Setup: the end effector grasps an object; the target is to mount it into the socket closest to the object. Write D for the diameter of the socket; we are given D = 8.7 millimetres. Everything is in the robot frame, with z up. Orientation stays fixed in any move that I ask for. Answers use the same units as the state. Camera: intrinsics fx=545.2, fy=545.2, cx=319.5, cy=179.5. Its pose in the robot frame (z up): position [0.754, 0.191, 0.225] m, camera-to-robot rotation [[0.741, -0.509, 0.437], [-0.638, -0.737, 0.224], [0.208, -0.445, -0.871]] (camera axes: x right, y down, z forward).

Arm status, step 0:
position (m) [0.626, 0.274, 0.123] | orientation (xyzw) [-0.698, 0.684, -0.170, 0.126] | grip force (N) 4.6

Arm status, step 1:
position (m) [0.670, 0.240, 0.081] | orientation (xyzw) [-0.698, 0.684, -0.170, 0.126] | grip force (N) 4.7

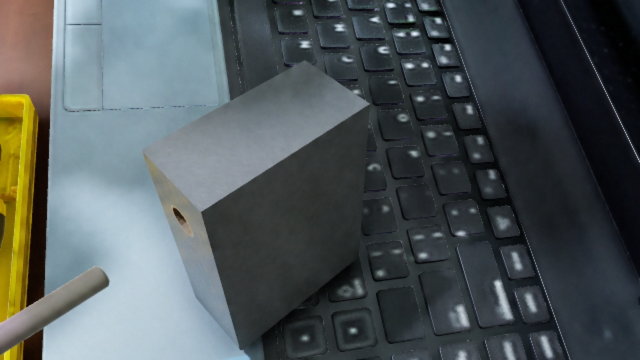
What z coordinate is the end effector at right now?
0.081
